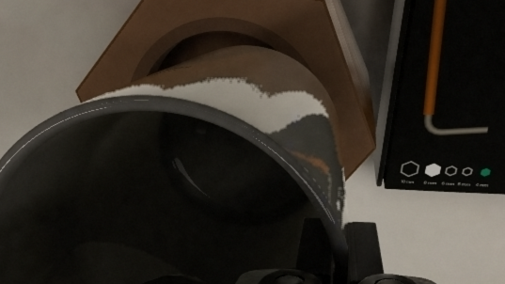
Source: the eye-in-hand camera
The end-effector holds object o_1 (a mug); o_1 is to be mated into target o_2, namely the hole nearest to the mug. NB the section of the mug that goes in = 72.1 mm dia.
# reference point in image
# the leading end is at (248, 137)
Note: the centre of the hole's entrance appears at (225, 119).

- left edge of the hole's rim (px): (139, 118)
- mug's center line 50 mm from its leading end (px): (224, 178)
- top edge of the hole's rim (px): (221, 30)
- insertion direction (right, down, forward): [0.07, -0.33, 0.94]
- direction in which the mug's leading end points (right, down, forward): [0.07, -0.33, 0.94]
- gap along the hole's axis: 27 mm
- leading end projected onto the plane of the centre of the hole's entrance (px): (258, 120)
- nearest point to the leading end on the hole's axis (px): (212, 136)
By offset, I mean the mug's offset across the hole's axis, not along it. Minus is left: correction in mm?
-14 mm
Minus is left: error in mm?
14 mm
